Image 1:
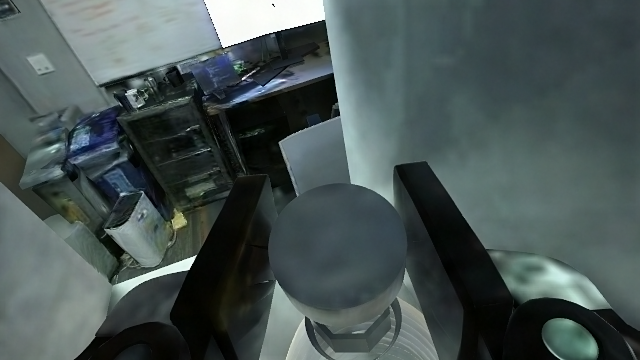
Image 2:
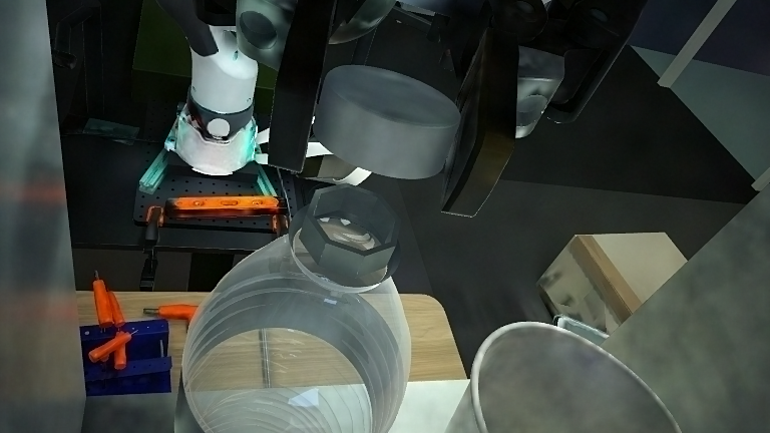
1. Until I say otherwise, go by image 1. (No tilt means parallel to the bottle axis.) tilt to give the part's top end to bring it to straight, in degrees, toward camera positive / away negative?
-11.8°
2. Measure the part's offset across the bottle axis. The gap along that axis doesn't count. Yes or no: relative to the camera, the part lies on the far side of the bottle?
No
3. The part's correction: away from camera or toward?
Away from the camera.
